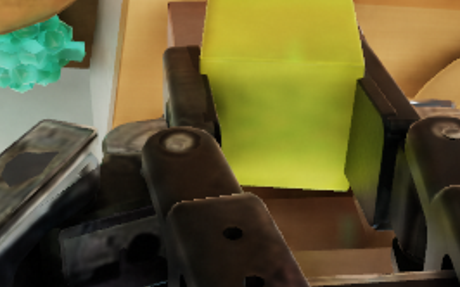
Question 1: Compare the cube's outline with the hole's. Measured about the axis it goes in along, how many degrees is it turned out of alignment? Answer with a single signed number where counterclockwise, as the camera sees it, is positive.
-9 degrees
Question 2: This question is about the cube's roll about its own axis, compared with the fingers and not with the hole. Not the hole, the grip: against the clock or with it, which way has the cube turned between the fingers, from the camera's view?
with
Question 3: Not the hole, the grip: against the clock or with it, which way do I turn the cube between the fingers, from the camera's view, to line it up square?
against
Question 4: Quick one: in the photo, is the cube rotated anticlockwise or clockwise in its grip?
It's rotated clockwise in its grip.
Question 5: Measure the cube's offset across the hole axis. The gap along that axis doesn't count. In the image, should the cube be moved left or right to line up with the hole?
Right
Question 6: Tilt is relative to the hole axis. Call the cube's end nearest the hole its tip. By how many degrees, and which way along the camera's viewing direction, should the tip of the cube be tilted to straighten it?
2° away from the camera
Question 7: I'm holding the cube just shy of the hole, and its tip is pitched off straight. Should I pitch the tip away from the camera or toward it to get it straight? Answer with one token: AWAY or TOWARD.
AWAY
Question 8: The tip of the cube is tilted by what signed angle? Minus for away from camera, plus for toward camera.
+2°
